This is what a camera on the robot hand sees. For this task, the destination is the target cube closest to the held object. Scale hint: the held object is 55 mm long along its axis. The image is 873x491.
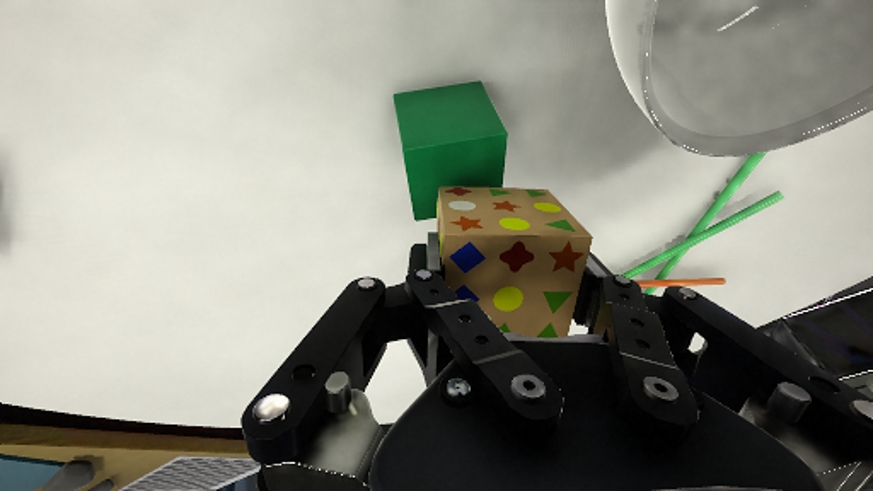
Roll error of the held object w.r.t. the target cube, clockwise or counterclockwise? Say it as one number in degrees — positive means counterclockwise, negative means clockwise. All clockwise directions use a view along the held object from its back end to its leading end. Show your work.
Across its leading end, its midline runs from [436, 234] to [539, 237]
Matched to the target cube, that would run from [436, 241] to [539, 230]
So it's rolled about 9° clockwise
Final answer: -9
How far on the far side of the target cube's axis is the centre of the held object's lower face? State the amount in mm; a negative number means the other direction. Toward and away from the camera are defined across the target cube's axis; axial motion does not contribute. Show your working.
Leading end at [488, 235], target cube at [457, 182]
Gap along the axis ≈ 19.7 mm
Pushed straight on, it lands at [479, 209]
Its miss has a component of 32.6 px away from the camera
Scale that way ≈ 1.34 px/mm
Offset = 32.6 / 1.34 = 24.3 mm
Final answer: +24.3
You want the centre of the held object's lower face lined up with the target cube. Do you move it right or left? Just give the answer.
Left
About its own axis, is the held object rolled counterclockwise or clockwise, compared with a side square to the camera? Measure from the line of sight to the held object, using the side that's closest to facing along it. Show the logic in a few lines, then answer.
Across its leading end, its midline runs from [436, 234] to [539, 237]
Square to the camera, that would run from [439, 252] to [538, 219]
So it's rolled about 23° clockwise
Final answer: Clockwise
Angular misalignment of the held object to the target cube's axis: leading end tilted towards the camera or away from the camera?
Away
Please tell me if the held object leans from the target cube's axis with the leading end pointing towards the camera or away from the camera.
Away
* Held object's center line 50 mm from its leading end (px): [506, 291]
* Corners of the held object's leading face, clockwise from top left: [438, 184], [548, 188], [531, 280], [434, 278]
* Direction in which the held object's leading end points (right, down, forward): [-0.02, -0.46, 0.89]
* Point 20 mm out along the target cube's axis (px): [465, 210]
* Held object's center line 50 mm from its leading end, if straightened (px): [517, 322]
